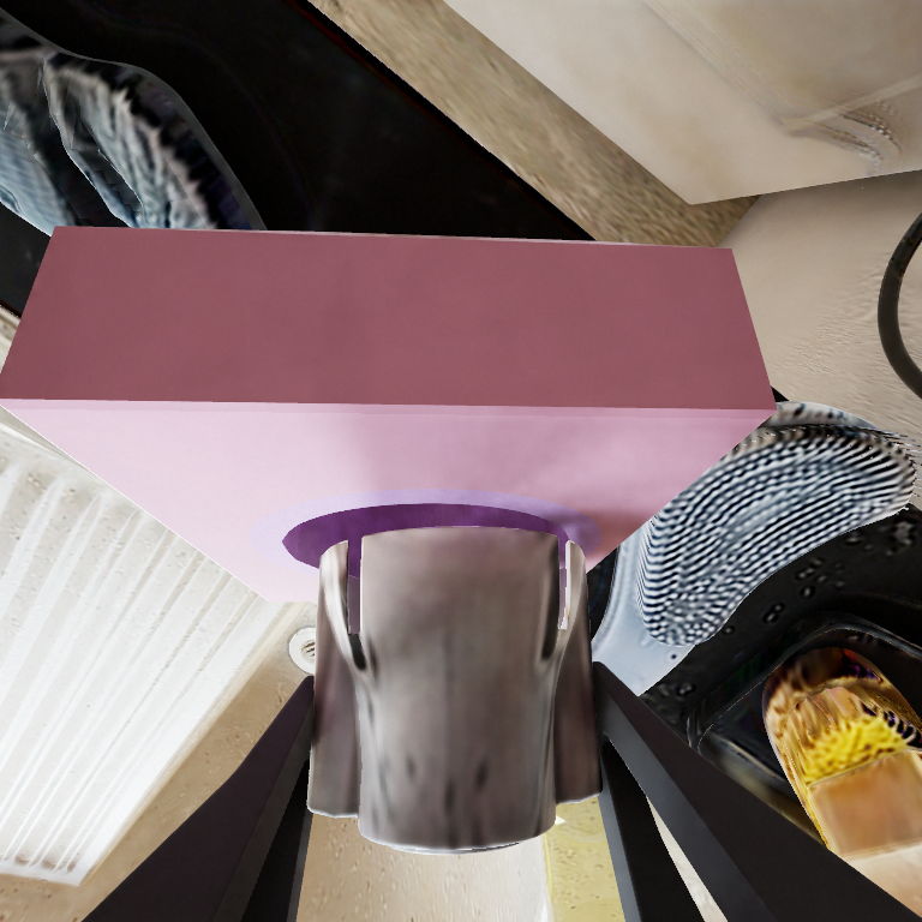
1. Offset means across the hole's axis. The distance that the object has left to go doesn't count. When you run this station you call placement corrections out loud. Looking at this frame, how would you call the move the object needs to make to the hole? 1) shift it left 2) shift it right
1
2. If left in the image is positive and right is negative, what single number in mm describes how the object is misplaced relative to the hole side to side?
-5.9 mm
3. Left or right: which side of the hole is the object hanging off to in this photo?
right
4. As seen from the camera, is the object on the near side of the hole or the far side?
far
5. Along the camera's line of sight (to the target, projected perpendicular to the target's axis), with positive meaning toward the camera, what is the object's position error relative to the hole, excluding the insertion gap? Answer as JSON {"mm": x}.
{"mm": -2.9}
